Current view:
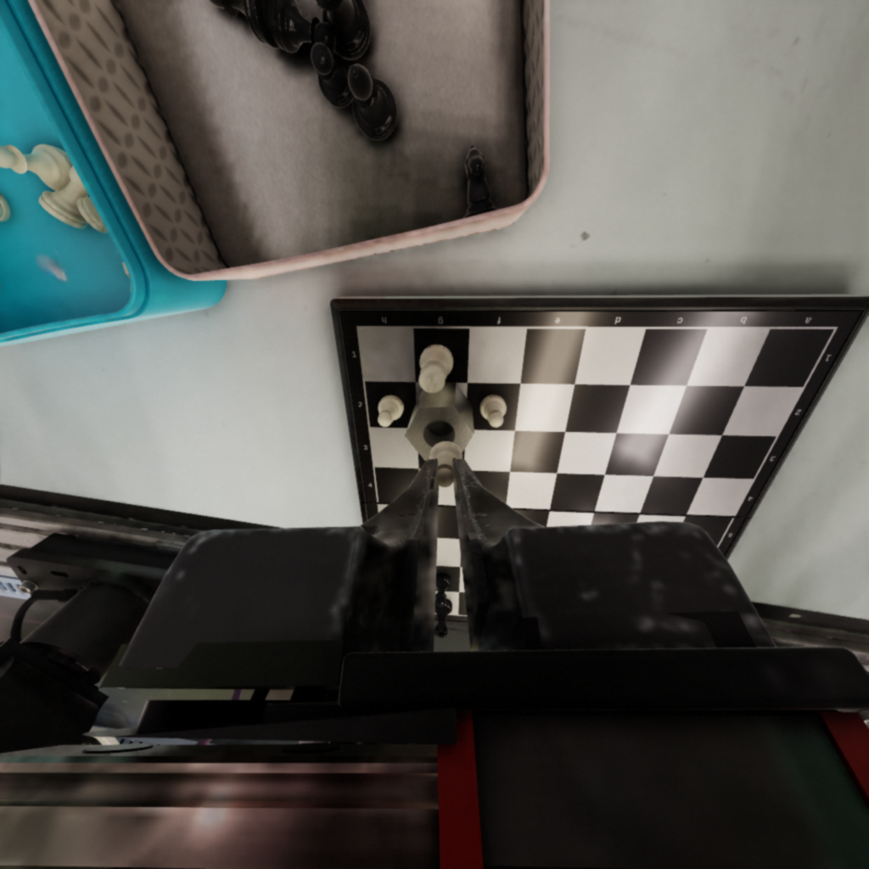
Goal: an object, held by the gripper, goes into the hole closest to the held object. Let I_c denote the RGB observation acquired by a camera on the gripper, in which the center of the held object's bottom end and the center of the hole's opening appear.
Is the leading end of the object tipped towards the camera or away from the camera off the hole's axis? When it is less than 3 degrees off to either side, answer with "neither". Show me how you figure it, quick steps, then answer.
If it were straight, the object would be seen about 31° from end-on
It's seen about 30° from end-on
Its tail end leans 31 - 30 = 1° towards the camera, so its leading end points away from the camera
Answer: neither

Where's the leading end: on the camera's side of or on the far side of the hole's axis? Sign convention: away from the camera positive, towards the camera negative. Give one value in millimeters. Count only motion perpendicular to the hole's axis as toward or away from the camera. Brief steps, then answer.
Leading end at (446, 455), hole at (439, 434)
Gap along the axis ≈ 13.4 mm
Pushed straight in, it lands at (447, 442)
Its miss has a component of 6.4 px away from the camera
Scale that way ≈ 1.66 px/mm
Offset = 6.4 / 1.66 = 3.9 mm
Answer: 3.9
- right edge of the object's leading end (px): (462, 456)
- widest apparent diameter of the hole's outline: 32 px
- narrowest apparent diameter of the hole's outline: 28 px
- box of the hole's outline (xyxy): [423, 420, 454, 448]
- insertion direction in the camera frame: [0.07, -0.46, 0.89]
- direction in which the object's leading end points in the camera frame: [0.07, -0.44, 0.90]
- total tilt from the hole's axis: 1 degree
